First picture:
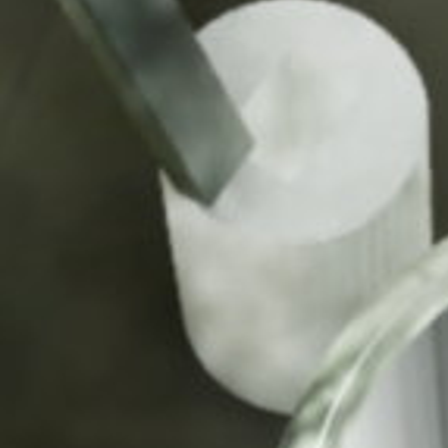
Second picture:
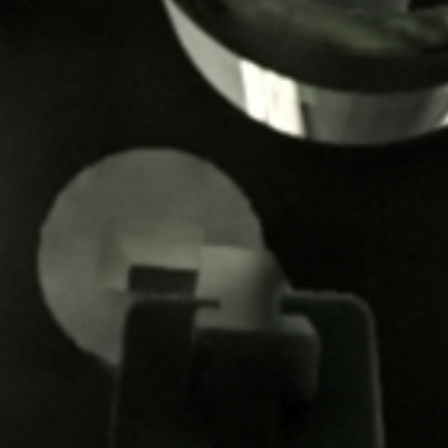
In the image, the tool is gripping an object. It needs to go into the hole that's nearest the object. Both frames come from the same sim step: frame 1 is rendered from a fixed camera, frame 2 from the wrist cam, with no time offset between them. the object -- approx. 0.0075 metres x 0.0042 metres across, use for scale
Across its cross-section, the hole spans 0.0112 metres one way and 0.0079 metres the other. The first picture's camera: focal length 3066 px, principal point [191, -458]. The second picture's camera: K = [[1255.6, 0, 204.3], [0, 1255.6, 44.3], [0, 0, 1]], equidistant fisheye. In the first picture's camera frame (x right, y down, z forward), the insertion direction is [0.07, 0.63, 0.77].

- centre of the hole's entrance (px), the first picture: [290, 115]
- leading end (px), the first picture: [217, 169]
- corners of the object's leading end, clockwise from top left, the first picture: [223, 127], [259, 143], [211, 211], [175, 194]
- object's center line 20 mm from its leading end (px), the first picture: [139, 38]
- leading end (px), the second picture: [235, 267]
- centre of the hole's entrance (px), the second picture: [149, 256]
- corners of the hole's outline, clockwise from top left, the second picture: [103, 216], [205, 225], [197, 297], [94, 287]
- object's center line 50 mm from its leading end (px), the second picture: [250, 344]
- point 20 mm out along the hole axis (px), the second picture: [130, 215]
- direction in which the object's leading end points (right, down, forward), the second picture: [0.00, 0.08, 1.00]
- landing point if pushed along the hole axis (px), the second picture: [235, 273]
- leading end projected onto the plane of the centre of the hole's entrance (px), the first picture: [220, 189]
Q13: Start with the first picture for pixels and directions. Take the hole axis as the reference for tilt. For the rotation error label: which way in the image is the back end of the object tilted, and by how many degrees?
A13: Left, 14.7°
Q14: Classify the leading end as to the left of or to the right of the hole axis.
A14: left
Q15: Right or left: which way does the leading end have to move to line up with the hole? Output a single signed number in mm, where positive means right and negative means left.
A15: 6.9
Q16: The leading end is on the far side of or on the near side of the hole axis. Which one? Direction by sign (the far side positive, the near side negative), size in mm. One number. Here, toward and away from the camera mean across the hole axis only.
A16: -6.5
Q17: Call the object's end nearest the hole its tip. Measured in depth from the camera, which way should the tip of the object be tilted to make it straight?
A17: Away from the camera
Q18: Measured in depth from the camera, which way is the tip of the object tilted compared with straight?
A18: Toward the camera
